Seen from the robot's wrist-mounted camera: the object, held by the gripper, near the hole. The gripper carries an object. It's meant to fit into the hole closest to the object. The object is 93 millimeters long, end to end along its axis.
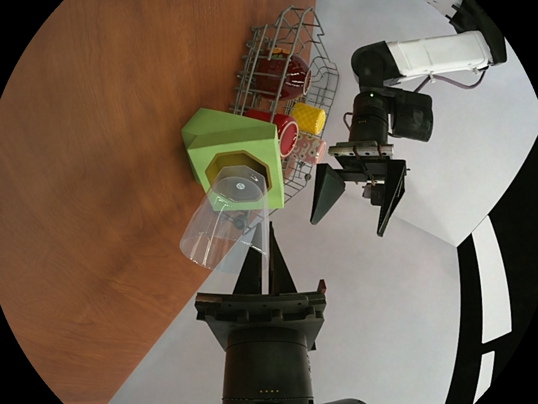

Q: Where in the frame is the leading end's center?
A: [240, 185]
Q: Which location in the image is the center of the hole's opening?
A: [238, 179]
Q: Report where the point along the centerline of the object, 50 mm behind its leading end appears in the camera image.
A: [232, 220]
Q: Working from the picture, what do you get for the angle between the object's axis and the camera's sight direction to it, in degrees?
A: 46°
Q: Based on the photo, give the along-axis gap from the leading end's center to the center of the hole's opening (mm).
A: 9.2 mm
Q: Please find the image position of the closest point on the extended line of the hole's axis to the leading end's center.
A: [236, 184]
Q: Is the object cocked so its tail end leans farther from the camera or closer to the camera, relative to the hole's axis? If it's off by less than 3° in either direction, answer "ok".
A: farther
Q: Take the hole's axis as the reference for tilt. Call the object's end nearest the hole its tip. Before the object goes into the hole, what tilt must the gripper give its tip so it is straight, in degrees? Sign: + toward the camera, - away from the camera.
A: -4°
